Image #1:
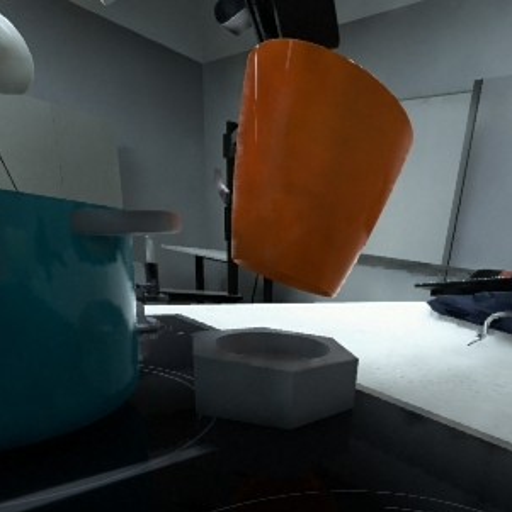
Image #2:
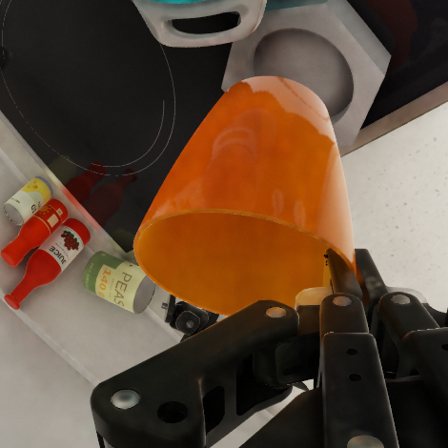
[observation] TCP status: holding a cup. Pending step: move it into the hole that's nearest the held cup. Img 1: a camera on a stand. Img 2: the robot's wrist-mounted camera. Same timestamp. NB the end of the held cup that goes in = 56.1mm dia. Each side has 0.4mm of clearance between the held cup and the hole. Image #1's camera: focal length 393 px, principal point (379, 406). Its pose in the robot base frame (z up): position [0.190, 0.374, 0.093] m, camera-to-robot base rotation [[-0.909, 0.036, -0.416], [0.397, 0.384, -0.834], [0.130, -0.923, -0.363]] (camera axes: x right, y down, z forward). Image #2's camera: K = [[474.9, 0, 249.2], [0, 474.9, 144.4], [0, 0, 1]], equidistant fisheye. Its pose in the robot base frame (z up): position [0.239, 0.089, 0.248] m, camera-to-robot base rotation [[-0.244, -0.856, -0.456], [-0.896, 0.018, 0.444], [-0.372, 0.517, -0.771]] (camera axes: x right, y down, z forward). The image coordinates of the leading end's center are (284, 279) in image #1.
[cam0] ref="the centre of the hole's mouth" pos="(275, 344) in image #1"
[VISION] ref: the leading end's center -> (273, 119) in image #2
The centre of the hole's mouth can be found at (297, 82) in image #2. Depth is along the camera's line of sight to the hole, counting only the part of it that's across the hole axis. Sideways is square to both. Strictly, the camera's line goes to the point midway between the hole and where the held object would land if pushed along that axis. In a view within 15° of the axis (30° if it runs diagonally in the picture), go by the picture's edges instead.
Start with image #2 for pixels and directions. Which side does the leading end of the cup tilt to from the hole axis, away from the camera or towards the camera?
towards
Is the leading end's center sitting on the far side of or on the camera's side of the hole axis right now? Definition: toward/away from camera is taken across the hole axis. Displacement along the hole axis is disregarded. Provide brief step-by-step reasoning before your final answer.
Image #2: leading end at (273, 119), hole at (297, 82)
Image #1: leading end at (284, 279), hole at (275, 344)
Let g be the gap along the axis, d the offset away from image #2's camera, and s the offset to the right in image #2
s ≈ 0.7 mm
In image #2 it looks 19.6 mm out along the axis: 0.5 g + 0.87 d = 19.6
In image #1 it looks 31.3 mm out along the axis: 0.97 g - 0.13 d + 0.2 s = 31.3
Solving: g = 32.6 mm, d = 3.8 mm
=> far side
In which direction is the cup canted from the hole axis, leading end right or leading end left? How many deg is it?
16° left
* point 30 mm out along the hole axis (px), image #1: (277, 284)
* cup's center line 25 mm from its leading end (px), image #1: (299, 228)
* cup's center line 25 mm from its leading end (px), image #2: (264, 160)
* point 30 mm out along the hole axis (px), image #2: (277, 109)
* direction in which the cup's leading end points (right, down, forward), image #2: [0.17, -0.72, 0.67]
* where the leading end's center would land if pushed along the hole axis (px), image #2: (294, 88)
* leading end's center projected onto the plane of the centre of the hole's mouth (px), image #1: (282, 345)
